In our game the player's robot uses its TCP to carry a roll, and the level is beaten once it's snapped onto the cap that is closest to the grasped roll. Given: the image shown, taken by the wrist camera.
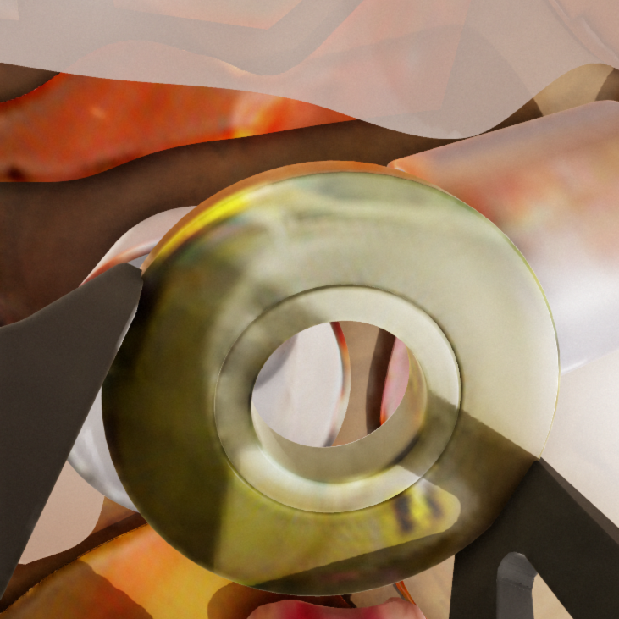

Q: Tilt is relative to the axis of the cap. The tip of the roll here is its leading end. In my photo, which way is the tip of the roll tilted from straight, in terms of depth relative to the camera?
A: Toward the camera

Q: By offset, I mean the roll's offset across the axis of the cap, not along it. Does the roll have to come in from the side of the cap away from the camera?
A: No

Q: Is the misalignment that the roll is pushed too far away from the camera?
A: No

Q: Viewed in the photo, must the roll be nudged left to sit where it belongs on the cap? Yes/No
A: Yes

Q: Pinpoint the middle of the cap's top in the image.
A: (200, 388)

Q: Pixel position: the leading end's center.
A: (329, 373)

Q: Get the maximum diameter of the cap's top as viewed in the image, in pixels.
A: 307 px

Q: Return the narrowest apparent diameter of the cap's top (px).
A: 283 px

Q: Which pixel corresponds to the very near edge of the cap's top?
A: (168, 238)

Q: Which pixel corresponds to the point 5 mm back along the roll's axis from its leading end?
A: (334, 388)

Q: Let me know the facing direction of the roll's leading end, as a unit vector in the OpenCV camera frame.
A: [-0.14, -0.31, 0.94]

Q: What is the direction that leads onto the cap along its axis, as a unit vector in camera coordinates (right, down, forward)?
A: [-0.15, -0.28, 0.95]

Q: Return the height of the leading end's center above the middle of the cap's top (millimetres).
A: 6.4 mm

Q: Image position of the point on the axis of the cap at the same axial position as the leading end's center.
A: (200, 406)

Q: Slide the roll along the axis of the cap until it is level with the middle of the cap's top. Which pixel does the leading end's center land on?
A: (322, 356)

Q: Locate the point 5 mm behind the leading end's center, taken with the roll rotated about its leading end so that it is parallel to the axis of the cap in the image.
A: (335, 387)

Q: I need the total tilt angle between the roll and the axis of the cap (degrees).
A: 2°
